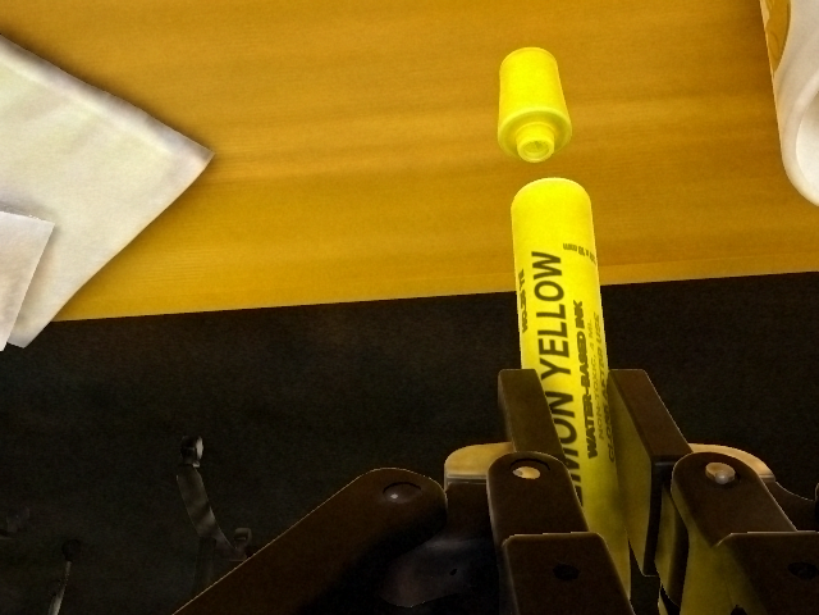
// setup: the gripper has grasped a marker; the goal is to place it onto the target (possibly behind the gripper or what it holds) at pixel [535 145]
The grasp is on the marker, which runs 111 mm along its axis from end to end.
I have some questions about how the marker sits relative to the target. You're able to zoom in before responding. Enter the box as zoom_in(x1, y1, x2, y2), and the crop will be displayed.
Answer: zoom_in(440, 100, 660, 320)
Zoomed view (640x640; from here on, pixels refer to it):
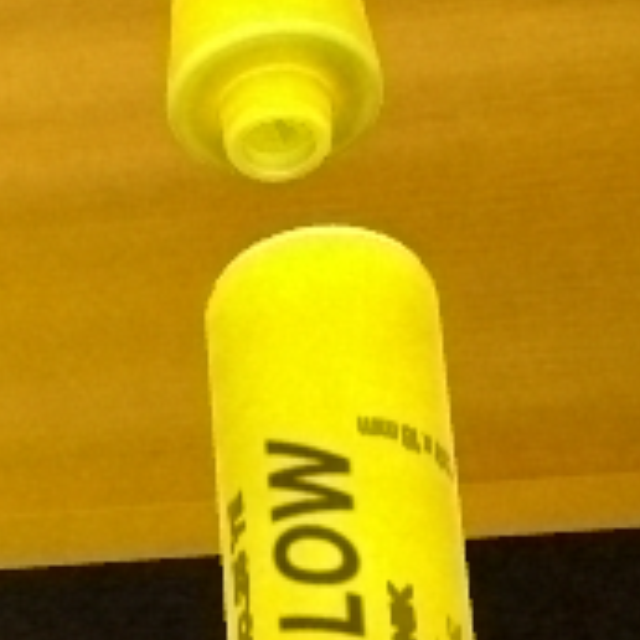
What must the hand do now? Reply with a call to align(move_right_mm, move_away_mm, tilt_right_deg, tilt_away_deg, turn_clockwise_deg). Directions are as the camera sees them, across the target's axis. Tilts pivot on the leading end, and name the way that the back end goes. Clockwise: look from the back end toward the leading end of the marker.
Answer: align(-2.1, 2.6, 1, 0, 0)
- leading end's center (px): (319, 297)
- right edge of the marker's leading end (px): (434, 284)
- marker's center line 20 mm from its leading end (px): (337, 498)
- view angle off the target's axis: 46°
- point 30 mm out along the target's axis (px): (304, 406)
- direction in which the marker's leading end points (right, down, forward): [0.02, -0.83, 0.56]
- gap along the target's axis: 21.1 mm
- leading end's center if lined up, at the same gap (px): (295, 321)
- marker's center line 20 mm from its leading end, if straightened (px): (340, 497)
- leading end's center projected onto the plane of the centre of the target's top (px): (299, 107)
